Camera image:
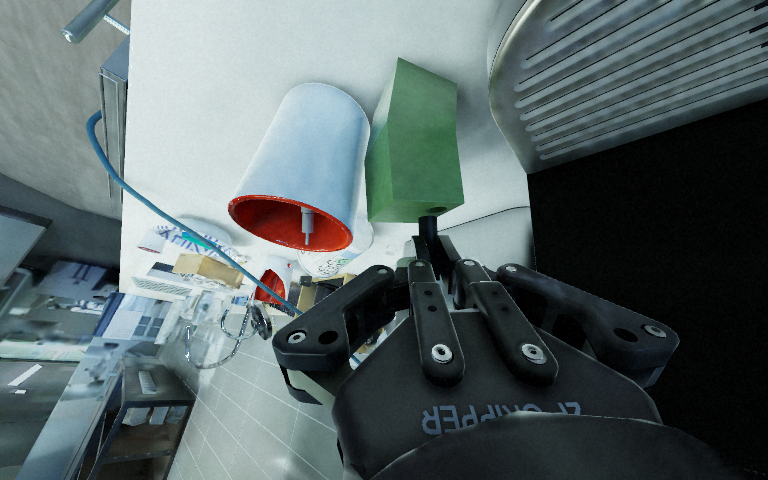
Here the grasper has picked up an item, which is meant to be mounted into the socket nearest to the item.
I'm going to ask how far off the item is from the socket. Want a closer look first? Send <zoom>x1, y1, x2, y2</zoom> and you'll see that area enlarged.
<zoom>370, 170, 470, 270</zoom>
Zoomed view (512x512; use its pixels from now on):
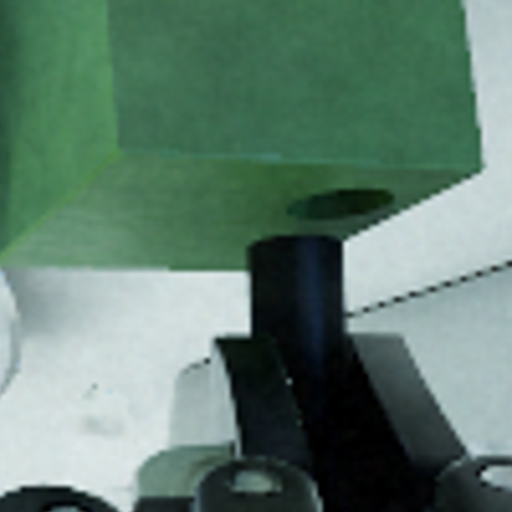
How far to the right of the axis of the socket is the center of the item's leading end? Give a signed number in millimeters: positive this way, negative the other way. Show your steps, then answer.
Leading end at [294, 245], socket at [339, 204]
Gap along the axis ≈ 3.3 mm
Pushed straight in, it lands at [292, 221]
Its miss has a component of 49.2 px left
Scale that way ≈ 7.84 px/mm
Offset = 49.2 / 7.84 = 6.3 mm
Answer: -6.3
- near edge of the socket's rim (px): [339, 190]
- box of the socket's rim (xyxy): [285, 188, 394, 219]
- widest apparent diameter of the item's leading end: 97 px
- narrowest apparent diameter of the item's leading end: 22 px
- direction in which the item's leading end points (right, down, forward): [-0.01, -0.99, 0.15]
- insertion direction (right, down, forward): [-0.07, -0.98, 0.17]
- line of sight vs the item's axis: 76°
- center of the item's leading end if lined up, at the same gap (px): [342, 229]
